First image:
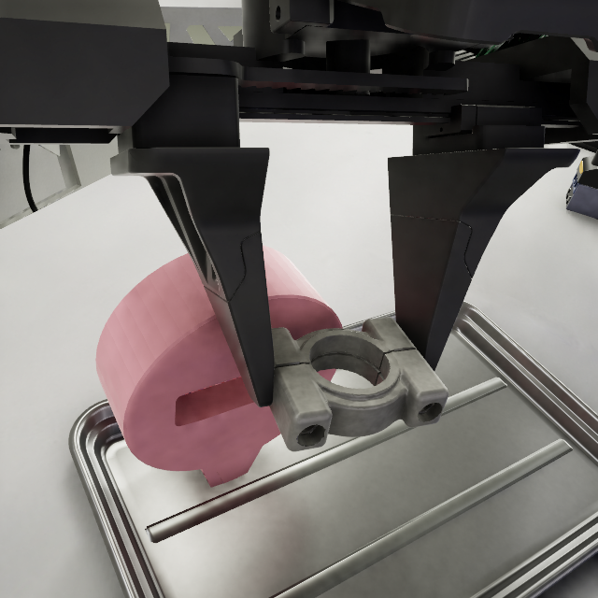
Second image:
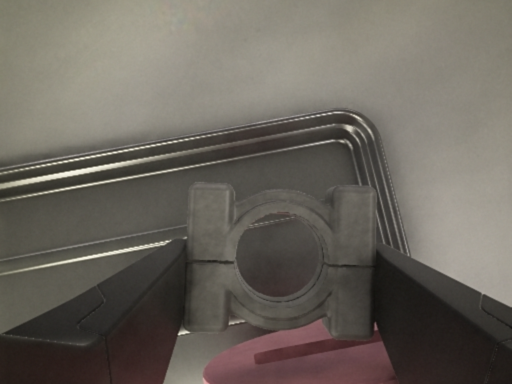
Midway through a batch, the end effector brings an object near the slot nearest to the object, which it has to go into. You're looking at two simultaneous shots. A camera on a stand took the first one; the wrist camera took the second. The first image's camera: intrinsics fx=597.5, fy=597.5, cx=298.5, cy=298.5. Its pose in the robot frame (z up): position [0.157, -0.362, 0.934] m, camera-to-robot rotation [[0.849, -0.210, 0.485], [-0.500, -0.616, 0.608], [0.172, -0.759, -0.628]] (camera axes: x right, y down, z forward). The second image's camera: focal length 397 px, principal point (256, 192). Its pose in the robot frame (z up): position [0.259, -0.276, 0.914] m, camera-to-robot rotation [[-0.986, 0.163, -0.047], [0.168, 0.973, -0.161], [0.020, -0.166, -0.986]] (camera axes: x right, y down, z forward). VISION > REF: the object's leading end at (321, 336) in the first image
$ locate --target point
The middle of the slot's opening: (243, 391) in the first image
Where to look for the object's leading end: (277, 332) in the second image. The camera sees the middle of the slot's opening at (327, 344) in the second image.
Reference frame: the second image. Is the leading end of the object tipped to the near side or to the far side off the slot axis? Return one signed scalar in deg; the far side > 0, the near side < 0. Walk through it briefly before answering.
If it were straight, the object would be seen about 80° from end-on
It's seen about 75° from end-on
Its tail end leans 80 - 75 = 5° to the near side, so its leading end points to the far side
So: 5
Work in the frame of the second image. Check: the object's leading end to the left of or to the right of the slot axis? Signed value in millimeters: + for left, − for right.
13.9
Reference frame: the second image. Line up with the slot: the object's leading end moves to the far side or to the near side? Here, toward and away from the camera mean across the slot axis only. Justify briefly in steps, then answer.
The second image: leading end at (277, 332), slot at (327, 344)
The first image: leading end at (321, 336), slot at (243, 391)
Let g be the gap along the axis, d the offset away from the second image's camera, and s the offset to the right in the second image
s ≈ -13.9 mm
In the second image it looks 4.7 mm out along the axis: 0.97 g + 0.22 d + 0.01 s = 4.7
In the first image it looks 30.3 mm across the axis (right is positive): -0.53 d - 0.85 s = 30.3
Solving: g = 12.9 mm, d = -34.9 mm
So: Far side
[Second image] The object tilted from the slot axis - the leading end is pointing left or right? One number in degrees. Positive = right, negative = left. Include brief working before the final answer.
Leading end at (277, 332)
30 mm back along its center line: (281, 218)
If it were straight, that would be at (258, 220)
The difference has a component of 23.2 px right
At about 3.68 px/mm, that's 23.2 / 3.68 = 6.3 mm
Its tail end leans asin(6.3 / 30) = 12° that way, so its leading end points left
So: -12
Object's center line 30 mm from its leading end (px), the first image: (359, 401)
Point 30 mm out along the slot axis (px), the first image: (284, 456)
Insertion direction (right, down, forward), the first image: [-0.50, -0.62, 0.61]
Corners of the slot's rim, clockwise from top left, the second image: (253, 353), (390, 327), (410, 335), (255, 365)
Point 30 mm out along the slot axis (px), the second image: (311, 257)
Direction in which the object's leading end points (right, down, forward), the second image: [-0.04, 1.00, -0.07]
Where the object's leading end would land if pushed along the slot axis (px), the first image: (301, 311)
